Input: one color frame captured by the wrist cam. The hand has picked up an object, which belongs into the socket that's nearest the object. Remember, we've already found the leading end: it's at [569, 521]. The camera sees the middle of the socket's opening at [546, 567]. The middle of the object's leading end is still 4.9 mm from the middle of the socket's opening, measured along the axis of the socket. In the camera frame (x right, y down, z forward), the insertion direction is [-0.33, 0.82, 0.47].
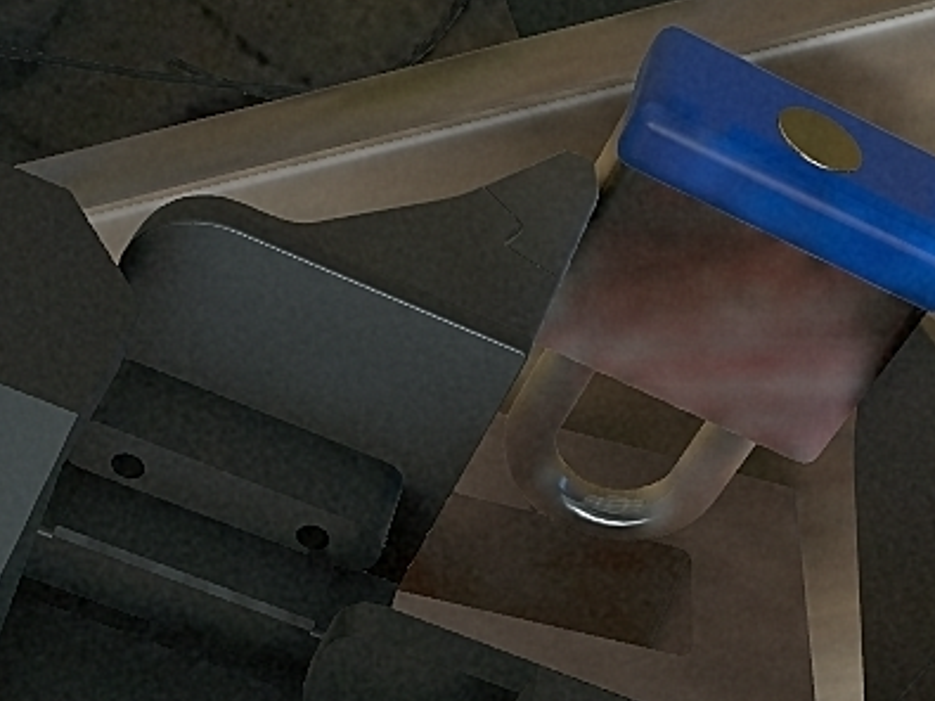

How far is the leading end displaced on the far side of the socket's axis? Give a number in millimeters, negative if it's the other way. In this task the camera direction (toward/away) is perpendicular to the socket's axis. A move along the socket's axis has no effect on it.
4.9
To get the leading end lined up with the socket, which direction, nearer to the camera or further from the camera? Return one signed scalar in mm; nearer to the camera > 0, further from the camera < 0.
4.9
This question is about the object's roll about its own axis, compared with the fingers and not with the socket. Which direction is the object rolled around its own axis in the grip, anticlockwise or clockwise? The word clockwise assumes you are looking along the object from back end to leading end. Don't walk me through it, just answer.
clockwise
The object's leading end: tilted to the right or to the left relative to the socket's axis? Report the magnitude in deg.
left, 9 degrees
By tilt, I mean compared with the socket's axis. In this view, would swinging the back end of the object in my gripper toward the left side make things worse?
No
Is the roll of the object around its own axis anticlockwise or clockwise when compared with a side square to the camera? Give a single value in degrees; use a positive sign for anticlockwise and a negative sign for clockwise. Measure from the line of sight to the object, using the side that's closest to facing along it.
14
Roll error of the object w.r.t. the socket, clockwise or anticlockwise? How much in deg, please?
clockwise, 5 degrees
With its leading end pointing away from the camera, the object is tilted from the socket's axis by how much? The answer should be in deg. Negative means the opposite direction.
5
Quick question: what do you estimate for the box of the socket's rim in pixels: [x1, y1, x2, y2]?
[382, 480, 692, 658]
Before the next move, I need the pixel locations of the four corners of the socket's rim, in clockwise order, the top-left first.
[406, 480], [691, 550], [692, 658], [382, 587]
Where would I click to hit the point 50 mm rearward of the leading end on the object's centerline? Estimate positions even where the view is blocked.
[736, 266]
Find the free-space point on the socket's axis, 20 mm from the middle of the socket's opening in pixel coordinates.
[588, 456]
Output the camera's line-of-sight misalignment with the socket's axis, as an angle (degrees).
49 degrees
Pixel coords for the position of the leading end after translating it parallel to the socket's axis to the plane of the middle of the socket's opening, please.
[559, 547]
